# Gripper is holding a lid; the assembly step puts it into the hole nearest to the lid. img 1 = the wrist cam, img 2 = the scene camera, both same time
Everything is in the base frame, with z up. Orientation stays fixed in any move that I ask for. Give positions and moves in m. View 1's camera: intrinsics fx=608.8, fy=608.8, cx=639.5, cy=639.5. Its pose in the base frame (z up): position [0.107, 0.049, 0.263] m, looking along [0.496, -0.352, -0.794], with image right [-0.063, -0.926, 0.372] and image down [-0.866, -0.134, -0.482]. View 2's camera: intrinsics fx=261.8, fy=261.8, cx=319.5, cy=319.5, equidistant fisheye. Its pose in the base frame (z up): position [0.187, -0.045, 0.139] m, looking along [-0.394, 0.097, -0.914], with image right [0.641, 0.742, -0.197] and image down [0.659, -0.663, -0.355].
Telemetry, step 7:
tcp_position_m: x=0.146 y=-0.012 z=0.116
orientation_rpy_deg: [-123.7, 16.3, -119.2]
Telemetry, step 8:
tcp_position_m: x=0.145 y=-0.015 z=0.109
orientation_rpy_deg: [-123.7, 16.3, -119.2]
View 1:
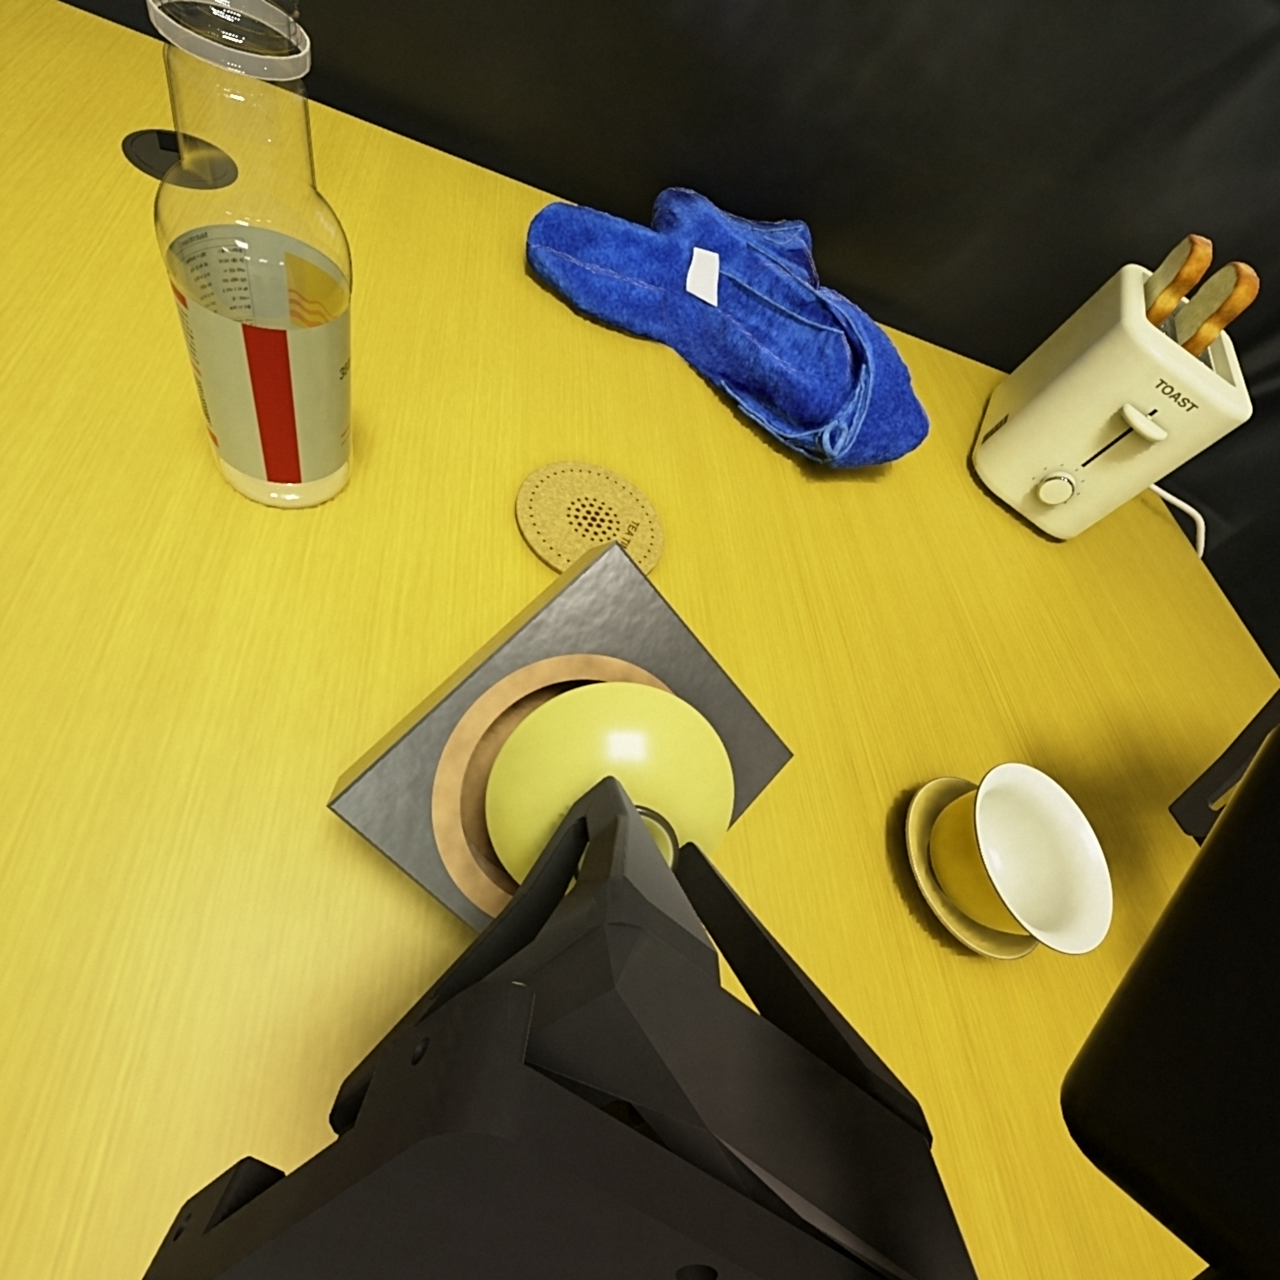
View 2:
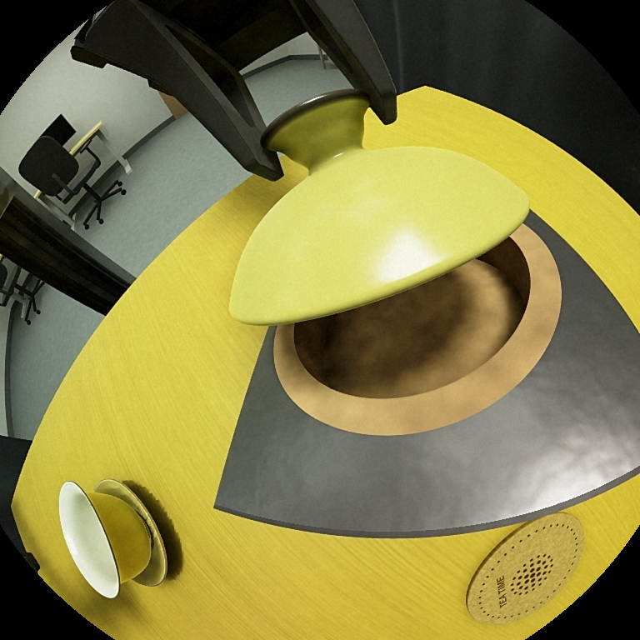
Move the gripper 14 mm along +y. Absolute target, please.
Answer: x=0.145 y=-0.001 z=0.109

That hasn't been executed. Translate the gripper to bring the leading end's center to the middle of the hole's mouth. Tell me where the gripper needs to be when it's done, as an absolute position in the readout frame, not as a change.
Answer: x=0.152 y=-0.010 z=0.090

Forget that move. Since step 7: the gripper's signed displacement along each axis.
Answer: x=-0.001 y=-0.003 z=-0.007

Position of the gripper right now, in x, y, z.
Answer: x=0.145 y=-0.015 z=0.109
